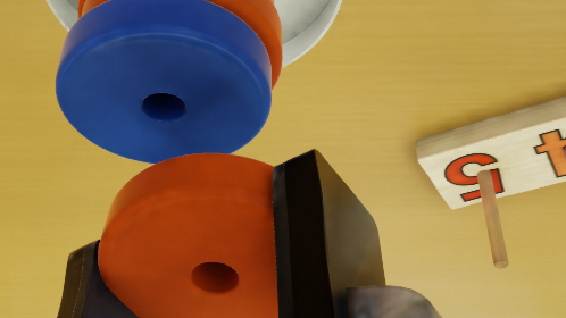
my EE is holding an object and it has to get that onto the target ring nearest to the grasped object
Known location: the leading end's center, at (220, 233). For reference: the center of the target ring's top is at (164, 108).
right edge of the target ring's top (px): (270, 115)
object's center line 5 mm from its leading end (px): (217, 255)
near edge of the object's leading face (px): (231, 149)
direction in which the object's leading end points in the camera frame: [0.04, -0.64, 0.76]

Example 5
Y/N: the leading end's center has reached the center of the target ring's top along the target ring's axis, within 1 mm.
no
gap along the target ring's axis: 19.8 mm
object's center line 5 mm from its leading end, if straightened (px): (219, 260)
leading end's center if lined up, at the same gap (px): (154, 205)
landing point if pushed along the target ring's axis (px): (223, 139)

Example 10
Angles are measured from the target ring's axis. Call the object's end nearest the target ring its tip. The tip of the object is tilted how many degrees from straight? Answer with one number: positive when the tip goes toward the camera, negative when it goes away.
-14°

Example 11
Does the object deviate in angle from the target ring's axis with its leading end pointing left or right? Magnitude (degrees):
right, 4 degrees

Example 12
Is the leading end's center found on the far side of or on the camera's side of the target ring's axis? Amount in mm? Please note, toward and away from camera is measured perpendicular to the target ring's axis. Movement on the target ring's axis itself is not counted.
far side, 7.8 mm

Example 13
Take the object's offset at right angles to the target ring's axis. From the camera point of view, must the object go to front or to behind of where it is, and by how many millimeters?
To front, 7.8 mm
